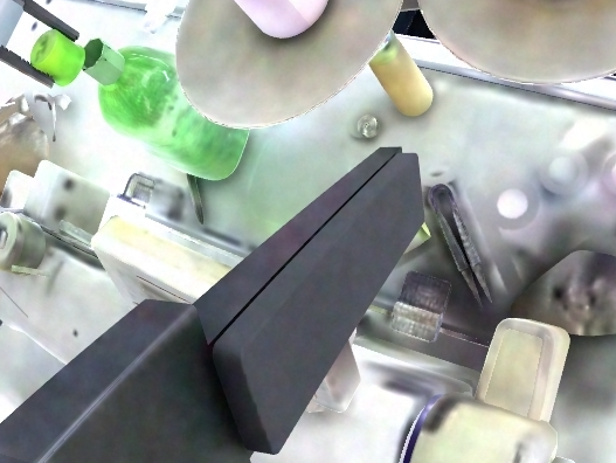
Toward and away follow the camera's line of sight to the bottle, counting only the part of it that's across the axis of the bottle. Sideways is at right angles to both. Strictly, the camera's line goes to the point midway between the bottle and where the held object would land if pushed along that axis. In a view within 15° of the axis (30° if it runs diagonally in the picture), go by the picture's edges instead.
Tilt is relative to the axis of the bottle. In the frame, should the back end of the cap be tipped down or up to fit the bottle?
down
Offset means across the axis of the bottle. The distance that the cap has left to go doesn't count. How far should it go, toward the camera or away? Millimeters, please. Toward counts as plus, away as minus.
+11.5 mm
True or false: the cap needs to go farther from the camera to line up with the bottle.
False
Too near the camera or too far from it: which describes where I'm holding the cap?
Too far from it.
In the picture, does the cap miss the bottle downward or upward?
It misses downward in the picture.
